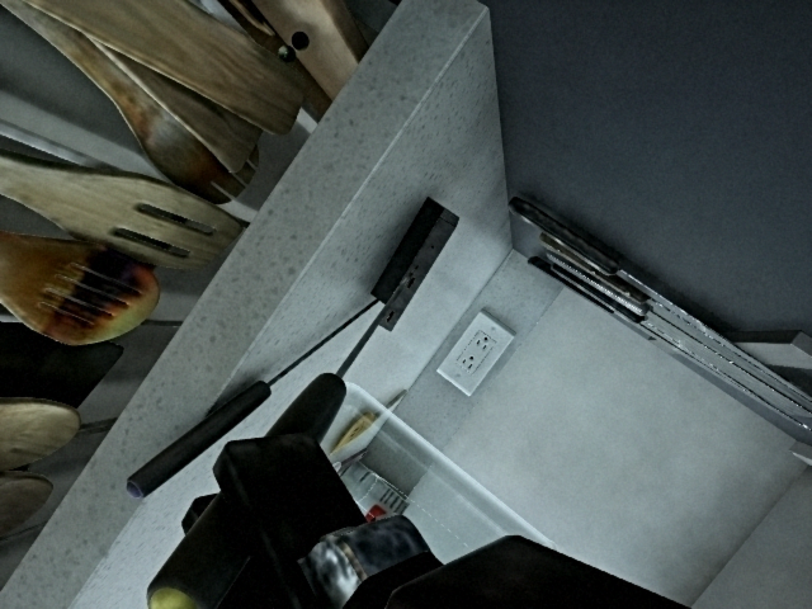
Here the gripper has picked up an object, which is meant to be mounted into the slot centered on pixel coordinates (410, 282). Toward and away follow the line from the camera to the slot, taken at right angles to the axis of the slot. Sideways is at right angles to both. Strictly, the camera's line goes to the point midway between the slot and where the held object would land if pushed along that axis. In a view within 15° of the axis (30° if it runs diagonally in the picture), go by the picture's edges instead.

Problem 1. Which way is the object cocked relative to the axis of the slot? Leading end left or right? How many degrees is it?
2 deg right
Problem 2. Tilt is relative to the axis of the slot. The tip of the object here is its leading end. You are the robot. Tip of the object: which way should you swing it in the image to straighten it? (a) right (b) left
b
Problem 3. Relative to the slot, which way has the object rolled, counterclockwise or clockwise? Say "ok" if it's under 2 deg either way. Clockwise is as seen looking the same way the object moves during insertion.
Clockwise
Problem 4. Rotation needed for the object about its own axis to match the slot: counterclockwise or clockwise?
Counterclockwise
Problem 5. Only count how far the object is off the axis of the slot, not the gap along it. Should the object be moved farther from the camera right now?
Yes
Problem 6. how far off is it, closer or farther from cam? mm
closer, 10.0 mm
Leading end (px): (413, 269)
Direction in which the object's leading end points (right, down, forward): [0.18, -0.30, 0.94]
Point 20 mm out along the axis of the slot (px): (405, 292)
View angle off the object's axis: 17 deg
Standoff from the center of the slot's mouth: 6.5 mm
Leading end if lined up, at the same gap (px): (409, 285)
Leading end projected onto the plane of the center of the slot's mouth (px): (415, 266)
